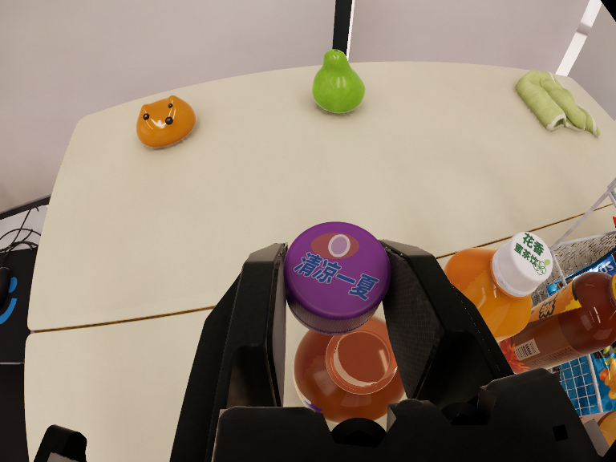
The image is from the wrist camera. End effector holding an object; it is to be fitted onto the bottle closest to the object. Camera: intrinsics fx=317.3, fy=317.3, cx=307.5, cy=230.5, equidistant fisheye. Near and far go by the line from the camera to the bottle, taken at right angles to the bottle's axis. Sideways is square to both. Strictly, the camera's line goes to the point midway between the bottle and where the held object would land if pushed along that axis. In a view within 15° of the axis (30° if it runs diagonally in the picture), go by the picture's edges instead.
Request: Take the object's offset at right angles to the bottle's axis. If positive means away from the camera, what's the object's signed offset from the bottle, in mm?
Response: +6.0 mm
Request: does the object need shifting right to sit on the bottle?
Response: yes
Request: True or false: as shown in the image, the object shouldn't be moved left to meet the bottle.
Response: True
